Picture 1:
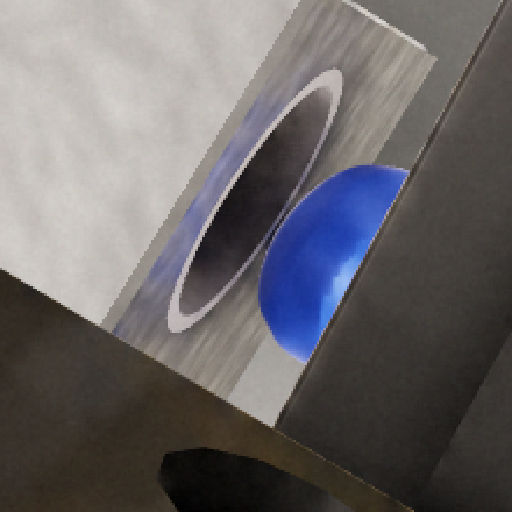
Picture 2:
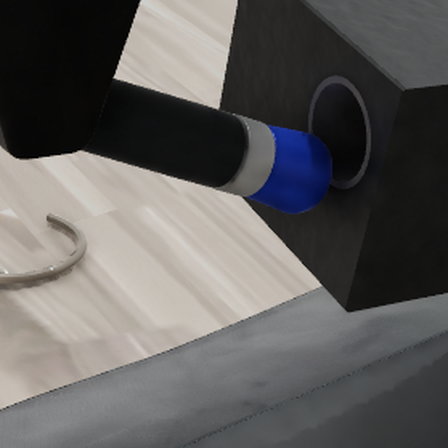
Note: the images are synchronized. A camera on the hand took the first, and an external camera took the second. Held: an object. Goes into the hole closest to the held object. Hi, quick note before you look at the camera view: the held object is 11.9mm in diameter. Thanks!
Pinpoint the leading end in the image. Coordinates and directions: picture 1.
(321, 240)
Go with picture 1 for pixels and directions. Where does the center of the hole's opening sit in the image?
(257, 201)
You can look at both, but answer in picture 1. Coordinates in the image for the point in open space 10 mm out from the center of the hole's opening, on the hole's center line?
(419, 301)
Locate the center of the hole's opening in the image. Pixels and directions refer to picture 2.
(338, 133)
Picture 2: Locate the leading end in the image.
(310, 177)
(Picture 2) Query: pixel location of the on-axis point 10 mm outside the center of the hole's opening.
(279, 140)
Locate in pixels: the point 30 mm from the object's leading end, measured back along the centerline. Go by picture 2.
(145, 128)
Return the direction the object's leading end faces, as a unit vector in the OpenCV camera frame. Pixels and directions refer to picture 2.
[0.77, 0.10, 0.63]
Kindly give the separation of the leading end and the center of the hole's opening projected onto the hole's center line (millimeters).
2.7 mm
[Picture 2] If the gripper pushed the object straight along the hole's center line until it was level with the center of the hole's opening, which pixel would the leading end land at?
(326, 174)
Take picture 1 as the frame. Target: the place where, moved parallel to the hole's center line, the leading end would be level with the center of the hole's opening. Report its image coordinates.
(280, 214)
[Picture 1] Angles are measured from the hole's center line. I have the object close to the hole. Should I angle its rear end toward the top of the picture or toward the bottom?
Top
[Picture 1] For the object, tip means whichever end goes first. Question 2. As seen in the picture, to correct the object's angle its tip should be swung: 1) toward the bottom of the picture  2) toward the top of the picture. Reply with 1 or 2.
1
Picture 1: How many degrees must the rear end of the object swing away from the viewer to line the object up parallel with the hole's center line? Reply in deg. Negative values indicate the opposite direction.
20
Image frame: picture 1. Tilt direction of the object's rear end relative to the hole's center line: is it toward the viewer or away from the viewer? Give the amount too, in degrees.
toward, 20°
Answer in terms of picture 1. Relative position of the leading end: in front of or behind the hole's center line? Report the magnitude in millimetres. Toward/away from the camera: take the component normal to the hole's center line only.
behind, 7.3 mm
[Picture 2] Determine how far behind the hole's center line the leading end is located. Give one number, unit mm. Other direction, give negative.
4.6
